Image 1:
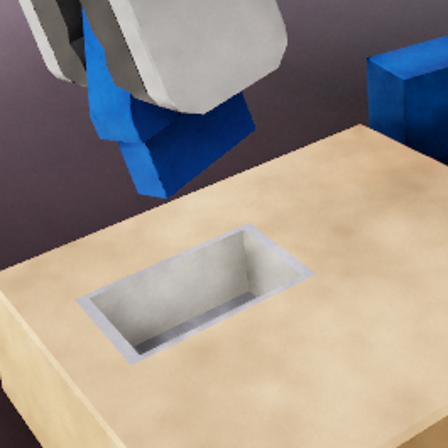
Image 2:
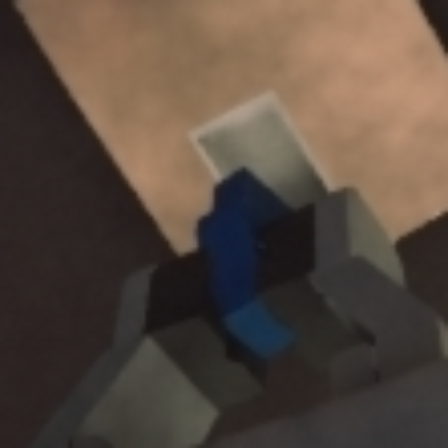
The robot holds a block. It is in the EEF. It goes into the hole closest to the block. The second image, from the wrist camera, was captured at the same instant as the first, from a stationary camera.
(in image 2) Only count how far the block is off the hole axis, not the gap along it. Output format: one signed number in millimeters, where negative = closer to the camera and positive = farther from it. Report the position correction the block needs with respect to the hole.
2.4
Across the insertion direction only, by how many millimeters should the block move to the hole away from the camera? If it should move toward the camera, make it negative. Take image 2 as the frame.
+2.4 mm
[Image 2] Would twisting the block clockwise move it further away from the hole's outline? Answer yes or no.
No
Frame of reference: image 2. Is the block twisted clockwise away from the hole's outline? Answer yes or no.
No
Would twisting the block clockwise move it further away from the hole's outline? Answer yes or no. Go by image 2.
No
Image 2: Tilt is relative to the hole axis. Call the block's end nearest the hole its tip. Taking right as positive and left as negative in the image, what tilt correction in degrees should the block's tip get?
-7°
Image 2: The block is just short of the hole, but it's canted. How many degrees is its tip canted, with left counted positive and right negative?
-7°
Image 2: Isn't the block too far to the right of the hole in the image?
No
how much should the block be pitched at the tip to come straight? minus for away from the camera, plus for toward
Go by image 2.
-14°
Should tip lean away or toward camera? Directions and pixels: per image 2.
away
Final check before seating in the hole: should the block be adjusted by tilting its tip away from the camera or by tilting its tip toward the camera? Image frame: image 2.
It should be adjusted by tilting its tip 14° away from the camera.
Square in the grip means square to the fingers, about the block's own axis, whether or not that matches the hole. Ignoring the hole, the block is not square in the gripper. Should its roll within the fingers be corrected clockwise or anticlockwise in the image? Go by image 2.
Clockwise
